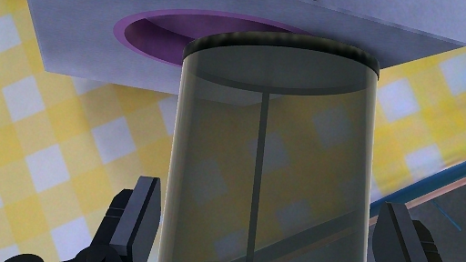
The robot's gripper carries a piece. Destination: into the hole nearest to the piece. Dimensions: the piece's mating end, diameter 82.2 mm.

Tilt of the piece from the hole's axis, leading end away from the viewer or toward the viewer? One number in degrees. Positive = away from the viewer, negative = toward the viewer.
0.4
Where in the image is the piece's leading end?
(279, 64)
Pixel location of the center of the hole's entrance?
(225, 51)
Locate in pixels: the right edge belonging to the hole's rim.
(323, 62)
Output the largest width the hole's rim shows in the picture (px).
203
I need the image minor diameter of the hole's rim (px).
57
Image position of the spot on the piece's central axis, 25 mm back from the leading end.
(273, 121)
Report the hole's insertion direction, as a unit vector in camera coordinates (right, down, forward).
[0.12, -0.99, 0.10]
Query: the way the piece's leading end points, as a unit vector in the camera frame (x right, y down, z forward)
[0.10, -0.99, 0.11]
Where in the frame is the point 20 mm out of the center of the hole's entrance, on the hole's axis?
(219, 97)
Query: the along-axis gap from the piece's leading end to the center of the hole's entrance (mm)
2
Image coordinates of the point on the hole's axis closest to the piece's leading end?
(224, 57)
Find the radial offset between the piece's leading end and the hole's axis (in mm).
24
